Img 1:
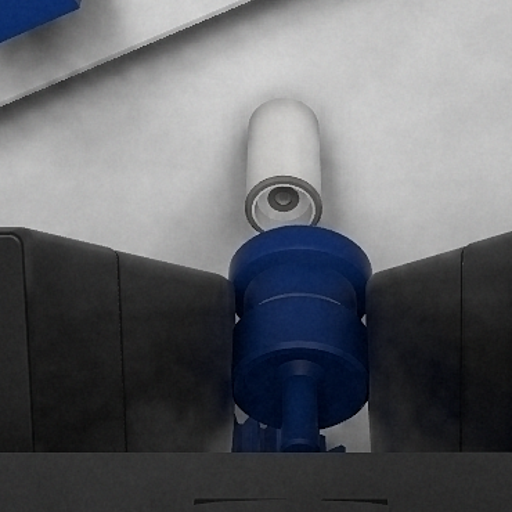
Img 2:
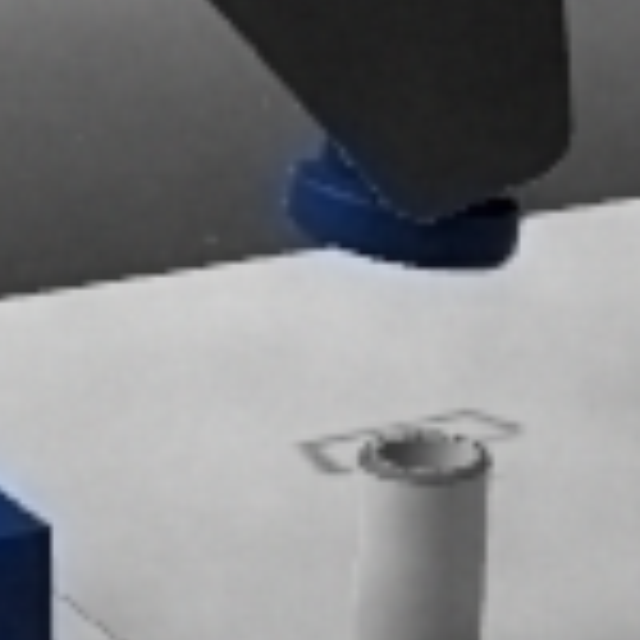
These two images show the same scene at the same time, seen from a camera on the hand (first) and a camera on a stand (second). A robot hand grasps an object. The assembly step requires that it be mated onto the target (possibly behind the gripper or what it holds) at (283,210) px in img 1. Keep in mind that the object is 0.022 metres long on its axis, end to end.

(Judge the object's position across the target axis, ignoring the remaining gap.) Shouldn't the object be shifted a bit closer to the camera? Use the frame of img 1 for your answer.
No
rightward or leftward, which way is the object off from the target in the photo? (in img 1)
rightward
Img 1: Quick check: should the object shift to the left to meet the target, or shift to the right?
It should shift to the left.
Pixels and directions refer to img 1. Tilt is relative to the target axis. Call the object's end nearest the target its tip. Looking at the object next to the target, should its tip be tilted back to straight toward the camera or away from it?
Its tip should be tilted back away from the camera.
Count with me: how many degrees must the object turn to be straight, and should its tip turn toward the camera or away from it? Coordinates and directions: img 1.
10 degrees, away from the camera.
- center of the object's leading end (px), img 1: (300,272)
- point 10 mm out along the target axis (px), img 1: (283,265)
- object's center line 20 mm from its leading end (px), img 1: (299,432)
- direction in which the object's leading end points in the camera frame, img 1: [0.04, -0.67, 0.74]
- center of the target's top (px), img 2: (424,451)
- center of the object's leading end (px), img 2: (397,238)
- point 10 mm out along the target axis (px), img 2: (427,295)
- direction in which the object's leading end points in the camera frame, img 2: [-0.12, 0.95, 0.28]
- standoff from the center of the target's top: 0.0132 m
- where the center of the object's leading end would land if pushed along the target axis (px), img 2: (394,443)
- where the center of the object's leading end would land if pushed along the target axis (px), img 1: (299,198)
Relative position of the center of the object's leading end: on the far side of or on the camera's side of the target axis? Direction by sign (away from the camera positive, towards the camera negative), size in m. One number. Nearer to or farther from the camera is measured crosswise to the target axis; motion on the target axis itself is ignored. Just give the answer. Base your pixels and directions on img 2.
0.0014
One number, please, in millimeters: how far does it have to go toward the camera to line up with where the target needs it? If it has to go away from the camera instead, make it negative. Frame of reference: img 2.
+1.4 mm
